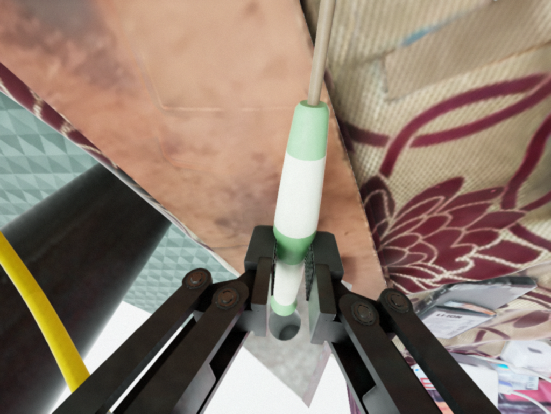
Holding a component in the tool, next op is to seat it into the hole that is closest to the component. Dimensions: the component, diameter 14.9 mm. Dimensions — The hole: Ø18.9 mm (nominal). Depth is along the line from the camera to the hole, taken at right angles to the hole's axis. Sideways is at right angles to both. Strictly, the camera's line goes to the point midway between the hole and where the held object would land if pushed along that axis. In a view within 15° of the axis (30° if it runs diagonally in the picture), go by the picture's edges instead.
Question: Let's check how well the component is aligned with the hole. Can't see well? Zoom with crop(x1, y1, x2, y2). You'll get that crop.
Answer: crop(210, 220, 350, 360)
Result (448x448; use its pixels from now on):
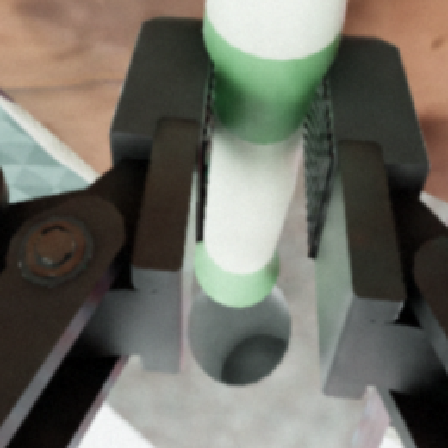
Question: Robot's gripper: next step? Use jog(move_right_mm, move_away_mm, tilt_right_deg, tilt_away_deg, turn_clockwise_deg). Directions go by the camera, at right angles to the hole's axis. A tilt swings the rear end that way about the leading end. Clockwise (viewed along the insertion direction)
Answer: jog(-3.4, -5.1, -11, 7, 0)
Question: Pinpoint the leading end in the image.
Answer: x=235, y=265
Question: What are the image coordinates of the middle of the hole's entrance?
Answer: x=238, y=324
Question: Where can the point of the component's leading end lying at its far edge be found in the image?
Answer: x=221, y=226
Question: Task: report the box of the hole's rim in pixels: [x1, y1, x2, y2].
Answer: [186, 270, 291, 385]
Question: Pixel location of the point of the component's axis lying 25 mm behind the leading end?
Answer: x=245, y=199
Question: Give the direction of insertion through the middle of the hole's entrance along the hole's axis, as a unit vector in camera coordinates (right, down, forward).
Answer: [0.19, 0.74, 0.64]
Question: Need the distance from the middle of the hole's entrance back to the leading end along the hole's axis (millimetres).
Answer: 10.2
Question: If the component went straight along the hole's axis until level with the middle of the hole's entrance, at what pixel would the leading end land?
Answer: x=244, y=288
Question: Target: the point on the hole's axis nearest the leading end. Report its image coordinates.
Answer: x=229, y=302
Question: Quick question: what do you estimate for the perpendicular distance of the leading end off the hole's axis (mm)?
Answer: 6.1
